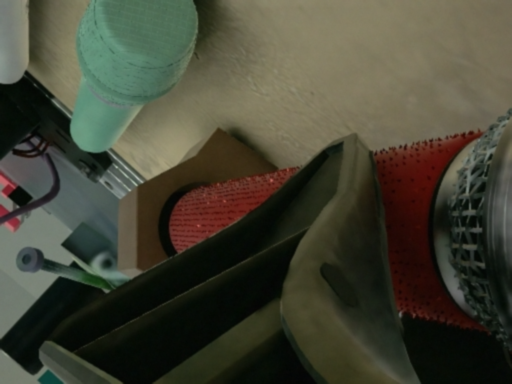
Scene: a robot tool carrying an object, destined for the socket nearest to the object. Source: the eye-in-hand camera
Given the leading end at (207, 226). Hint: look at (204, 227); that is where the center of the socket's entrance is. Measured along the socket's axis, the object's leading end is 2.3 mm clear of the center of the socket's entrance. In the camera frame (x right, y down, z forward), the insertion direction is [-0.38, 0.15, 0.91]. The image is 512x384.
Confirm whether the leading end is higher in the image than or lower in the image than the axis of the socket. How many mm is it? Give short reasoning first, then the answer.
Leading end at (207, 226), socket at (204, 227)
Gap along the axis ≈ 2.3 mm
Pushed straight in, it lands at (206, 227)
Its miss has a component of 0.3 px up in the image
Scale that way ≈ 2.09 px/mm
Offset = 0.3 / 2.09 = 0.1 mm
Answer: higher, 0.1 mm
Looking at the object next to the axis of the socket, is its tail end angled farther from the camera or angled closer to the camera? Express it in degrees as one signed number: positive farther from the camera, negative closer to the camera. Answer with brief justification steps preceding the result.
Leading end at (207, 226)
50 mm back along its center line: (245, 227)
If it were straight, that would be at (245, 215)
The difference has a component of 2.9 px closer to the camera
At about 2.34 px/mm, that's 2.9 / 2.34 = 1.2 mm
Its tail end leans asin(1.2 / 50) = 1° that way, so its leading end points farther from the camera
Answer: -1
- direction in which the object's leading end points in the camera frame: [-0.38, 0.05, 0.92]
